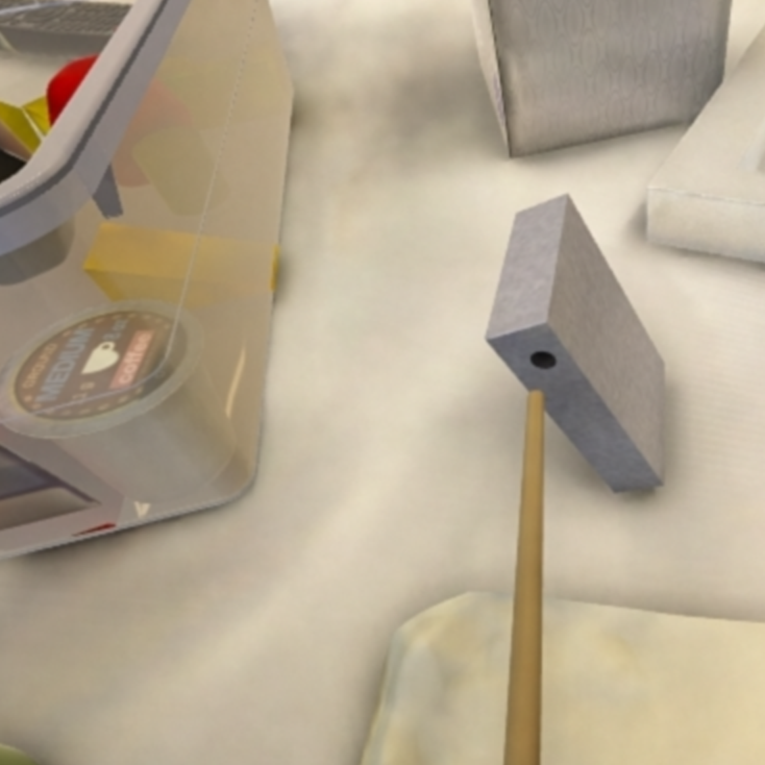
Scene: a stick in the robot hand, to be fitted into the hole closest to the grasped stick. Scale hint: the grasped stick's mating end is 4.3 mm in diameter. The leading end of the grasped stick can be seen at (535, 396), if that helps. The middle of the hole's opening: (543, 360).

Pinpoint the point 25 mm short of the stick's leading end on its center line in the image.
(532, 486)
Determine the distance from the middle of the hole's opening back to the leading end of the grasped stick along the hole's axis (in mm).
8 mm
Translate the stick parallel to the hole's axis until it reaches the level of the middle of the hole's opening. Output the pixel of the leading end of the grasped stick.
(540, 369)
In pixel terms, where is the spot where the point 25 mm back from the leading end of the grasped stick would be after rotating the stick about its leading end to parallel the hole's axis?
(519, 497)
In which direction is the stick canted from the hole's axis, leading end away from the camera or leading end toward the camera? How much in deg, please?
Away, 9.9°
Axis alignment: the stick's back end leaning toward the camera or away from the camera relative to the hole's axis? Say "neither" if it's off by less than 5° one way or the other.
Toward
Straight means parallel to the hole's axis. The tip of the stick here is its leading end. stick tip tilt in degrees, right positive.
-4.9
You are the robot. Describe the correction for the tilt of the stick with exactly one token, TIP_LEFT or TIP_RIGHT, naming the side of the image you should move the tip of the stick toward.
TIP_RIGHT
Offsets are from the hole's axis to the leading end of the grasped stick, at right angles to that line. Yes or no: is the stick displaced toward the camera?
No
